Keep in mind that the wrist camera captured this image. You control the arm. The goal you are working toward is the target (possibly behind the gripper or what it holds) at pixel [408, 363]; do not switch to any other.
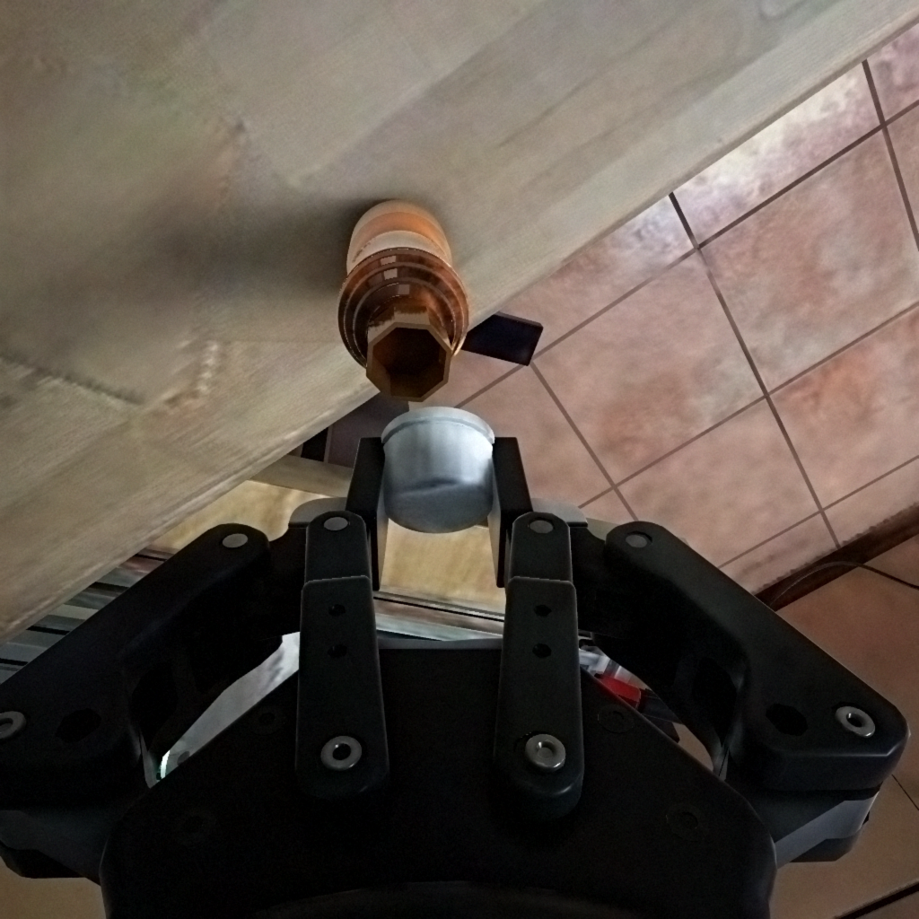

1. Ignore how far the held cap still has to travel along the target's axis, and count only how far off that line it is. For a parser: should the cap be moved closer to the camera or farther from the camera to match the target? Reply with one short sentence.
It should be moved closer to the camera.

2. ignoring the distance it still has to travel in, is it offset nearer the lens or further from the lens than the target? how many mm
further from the lens, 15.4 mm

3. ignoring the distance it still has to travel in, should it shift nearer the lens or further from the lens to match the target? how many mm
nearer the lens, 15.4 mm

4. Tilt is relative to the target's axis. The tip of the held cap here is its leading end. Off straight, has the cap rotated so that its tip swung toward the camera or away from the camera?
Toward the camera

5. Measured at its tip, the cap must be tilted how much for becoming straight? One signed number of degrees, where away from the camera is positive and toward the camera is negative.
+25°

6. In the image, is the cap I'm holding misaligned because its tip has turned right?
Yes

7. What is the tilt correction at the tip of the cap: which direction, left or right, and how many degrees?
Left, 7°

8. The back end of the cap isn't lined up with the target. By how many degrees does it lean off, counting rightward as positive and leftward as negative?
-7°

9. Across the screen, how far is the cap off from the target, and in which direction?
4.6 mm to the right

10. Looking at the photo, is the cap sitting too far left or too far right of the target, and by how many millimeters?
Too far right, 4.6 mm

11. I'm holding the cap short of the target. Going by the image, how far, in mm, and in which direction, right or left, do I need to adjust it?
4.6 mm, left
